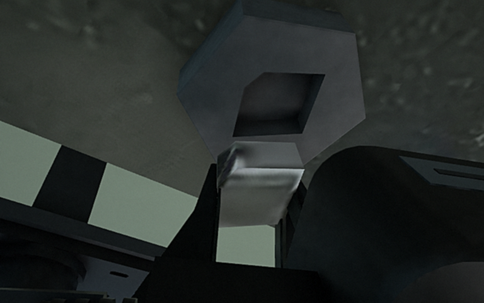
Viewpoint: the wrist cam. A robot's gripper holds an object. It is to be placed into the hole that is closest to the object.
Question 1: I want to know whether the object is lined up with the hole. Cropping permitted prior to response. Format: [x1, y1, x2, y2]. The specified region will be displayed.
[120, 20, 400, 300]
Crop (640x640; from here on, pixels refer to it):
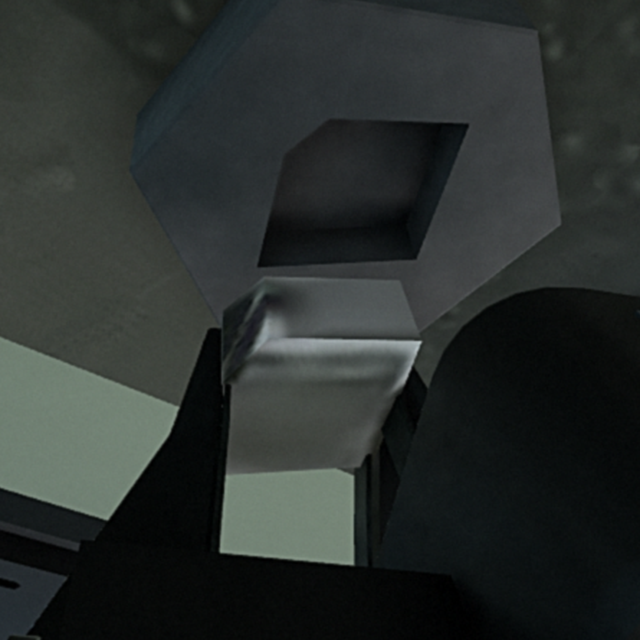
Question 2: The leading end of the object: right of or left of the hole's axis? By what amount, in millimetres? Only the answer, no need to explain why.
left, 17 mm
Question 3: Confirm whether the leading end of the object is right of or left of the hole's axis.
left
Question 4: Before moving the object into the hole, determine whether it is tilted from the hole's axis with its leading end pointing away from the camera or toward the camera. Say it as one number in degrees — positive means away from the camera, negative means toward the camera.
10.6
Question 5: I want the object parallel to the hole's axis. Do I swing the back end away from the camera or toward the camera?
away
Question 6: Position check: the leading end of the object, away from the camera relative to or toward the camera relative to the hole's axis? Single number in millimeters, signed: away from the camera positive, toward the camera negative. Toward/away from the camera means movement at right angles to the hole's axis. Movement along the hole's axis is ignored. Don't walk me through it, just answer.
14
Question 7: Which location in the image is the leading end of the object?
(296, 354)
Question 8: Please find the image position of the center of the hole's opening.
(356, 200)
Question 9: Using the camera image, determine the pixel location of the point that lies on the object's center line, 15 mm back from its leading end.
(302, 402)
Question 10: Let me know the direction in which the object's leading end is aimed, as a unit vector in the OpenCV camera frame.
[-0.06, -0.53, 0.84]
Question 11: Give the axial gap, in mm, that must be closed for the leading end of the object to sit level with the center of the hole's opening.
29 mm
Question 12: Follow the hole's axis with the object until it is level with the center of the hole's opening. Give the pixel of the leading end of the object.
(286, 261)
